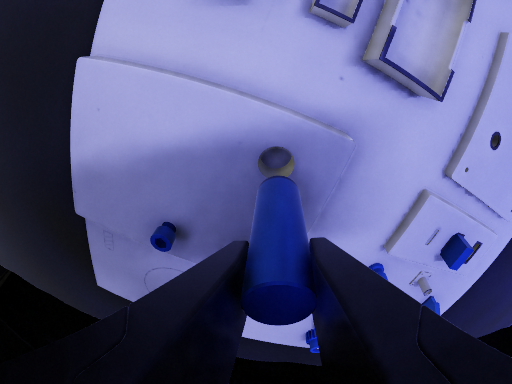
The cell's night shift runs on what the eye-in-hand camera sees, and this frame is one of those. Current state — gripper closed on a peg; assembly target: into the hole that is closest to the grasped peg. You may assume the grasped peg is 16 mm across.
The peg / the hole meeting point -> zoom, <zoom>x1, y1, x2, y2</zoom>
<zoom>130, 100, 350, 320</zoom>
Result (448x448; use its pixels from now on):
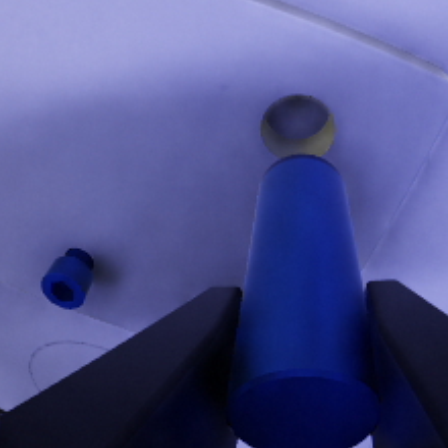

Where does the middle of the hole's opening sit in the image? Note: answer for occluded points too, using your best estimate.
(297, 130)

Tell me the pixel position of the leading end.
(301, 192)

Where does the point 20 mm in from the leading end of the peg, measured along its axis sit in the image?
(302, 255)

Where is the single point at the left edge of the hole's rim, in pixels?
(260, 131)

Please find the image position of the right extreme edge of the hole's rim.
(334, 129)

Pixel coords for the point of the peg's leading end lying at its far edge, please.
(303, 229)

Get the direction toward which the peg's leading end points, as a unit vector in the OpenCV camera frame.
[0.07, -0.46, 0.89]

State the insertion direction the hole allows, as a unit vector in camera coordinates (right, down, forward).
[0.06, -0.48, 0.88]

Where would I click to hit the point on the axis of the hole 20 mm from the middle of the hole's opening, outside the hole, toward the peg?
(298, 169)

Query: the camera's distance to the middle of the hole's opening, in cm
11.0 cm

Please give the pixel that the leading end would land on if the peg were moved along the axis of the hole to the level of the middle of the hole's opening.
(299, 140)

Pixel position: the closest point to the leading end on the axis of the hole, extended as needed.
(299, 180)

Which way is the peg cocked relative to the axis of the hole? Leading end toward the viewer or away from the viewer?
Away

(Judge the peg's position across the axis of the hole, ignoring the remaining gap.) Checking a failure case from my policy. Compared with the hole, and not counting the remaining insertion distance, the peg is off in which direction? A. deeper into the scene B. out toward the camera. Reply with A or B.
A

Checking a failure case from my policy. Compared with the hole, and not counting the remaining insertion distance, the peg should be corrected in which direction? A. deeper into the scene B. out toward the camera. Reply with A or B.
B

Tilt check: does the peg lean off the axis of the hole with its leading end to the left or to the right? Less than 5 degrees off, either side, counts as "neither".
neither
